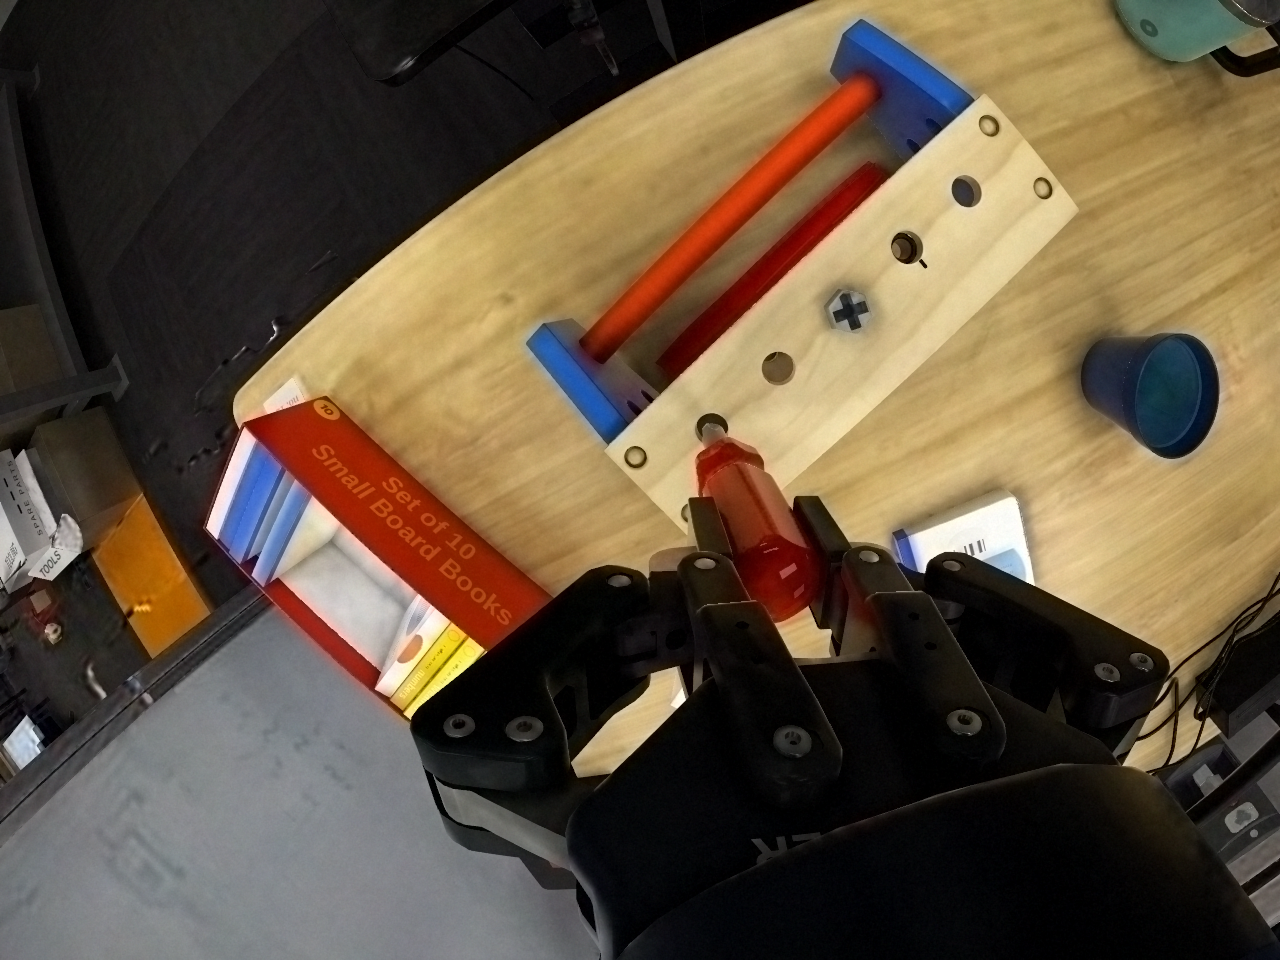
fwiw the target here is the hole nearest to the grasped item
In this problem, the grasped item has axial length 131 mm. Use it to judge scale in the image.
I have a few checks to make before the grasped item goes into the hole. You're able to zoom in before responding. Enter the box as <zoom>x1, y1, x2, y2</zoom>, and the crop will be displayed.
<zoom>660, 380, 760, 480</zoom>
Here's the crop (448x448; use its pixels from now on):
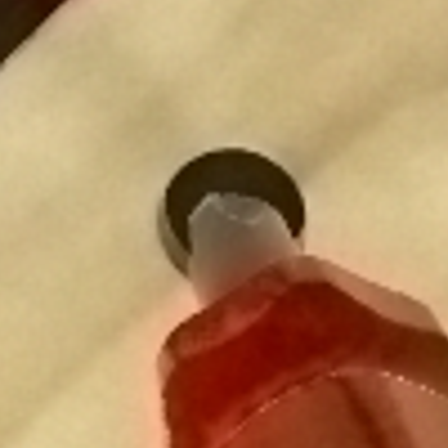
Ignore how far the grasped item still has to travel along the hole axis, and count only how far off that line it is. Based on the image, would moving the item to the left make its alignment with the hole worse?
Yes
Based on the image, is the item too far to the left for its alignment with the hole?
Yes
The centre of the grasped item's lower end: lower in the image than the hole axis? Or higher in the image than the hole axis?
higher
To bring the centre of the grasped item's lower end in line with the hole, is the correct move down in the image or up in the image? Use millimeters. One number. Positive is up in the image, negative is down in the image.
-2.7
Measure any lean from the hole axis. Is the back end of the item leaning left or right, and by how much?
Right, 10°
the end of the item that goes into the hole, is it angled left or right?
left
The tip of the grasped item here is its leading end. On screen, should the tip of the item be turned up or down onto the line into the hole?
down
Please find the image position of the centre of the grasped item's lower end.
[220, 211]
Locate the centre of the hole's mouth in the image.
[232, 221]
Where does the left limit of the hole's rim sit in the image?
[159, 218]
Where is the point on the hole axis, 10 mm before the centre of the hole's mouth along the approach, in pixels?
[228, 244]
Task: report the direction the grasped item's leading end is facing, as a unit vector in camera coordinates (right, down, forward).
[-0.02, -0.37, 0.93]
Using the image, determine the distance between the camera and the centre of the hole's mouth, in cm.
27.3 cm
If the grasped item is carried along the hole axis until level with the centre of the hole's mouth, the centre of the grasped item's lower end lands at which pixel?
[223, 195]
